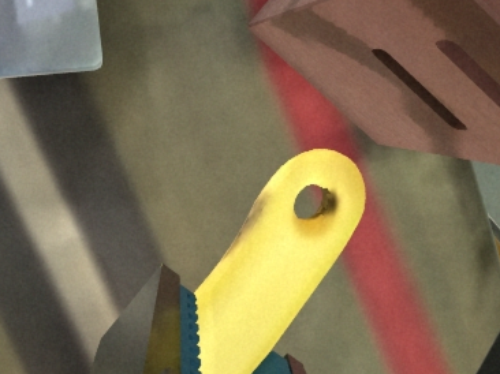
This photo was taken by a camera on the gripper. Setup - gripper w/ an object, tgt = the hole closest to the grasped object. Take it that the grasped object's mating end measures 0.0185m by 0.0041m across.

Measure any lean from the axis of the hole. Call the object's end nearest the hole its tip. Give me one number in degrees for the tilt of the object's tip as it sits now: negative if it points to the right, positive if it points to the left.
+4°
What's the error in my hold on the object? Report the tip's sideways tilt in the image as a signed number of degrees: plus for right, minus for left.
-4°
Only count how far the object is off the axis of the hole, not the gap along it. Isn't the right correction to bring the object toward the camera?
No
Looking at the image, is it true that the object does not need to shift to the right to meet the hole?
No
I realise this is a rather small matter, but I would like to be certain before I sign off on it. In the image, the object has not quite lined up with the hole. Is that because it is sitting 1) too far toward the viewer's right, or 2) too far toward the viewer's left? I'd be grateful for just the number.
2
